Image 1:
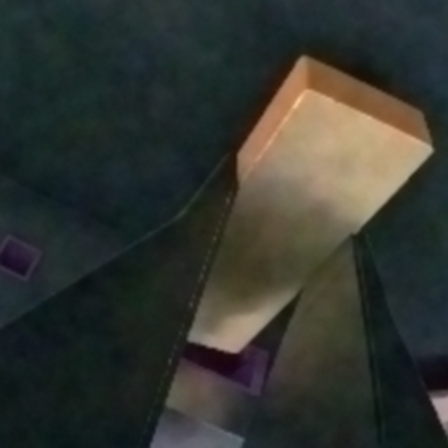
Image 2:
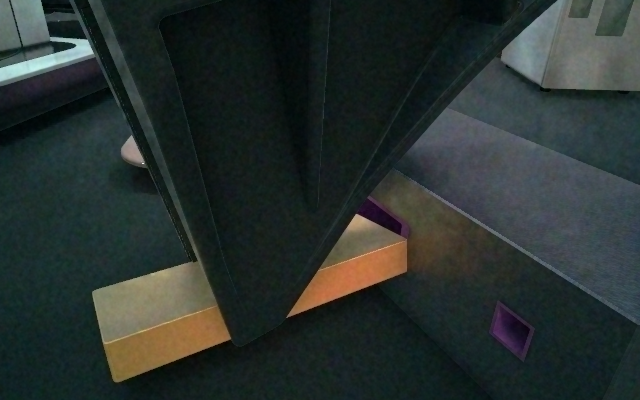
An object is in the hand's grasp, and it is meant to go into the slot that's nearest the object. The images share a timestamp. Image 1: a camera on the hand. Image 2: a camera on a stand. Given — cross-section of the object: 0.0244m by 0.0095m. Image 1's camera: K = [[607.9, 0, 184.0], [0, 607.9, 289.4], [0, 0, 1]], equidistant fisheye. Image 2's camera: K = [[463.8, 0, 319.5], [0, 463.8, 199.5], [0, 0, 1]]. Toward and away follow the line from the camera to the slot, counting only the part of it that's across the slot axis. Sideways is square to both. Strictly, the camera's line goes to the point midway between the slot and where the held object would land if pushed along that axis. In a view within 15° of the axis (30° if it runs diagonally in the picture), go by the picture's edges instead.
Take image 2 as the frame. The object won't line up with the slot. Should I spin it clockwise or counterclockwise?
Spin it 11° clockwise.
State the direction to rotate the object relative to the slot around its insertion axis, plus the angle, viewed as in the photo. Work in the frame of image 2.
clockwise, 11°
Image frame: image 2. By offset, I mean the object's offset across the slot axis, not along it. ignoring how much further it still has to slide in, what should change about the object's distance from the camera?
make it farther
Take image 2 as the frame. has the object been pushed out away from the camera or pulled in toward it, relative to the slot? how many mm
pulled in toward the camera, 2.2 mm
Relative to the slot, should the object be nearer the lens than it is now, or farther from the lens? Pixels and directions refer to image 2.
Farther
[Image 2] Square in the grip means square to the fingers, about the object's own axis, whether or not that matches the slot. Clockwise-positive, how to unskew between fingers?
+11°
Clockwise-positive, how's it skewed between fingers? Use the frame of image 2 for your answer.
-11°
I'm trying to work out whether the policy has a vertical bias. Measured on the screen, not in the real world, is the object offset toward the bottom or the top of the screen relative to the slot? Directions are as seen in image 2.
Bottom
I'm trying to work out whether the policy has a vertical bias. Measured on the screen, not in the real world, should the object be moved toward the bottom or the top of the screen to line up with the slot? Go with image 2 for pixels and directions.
Top
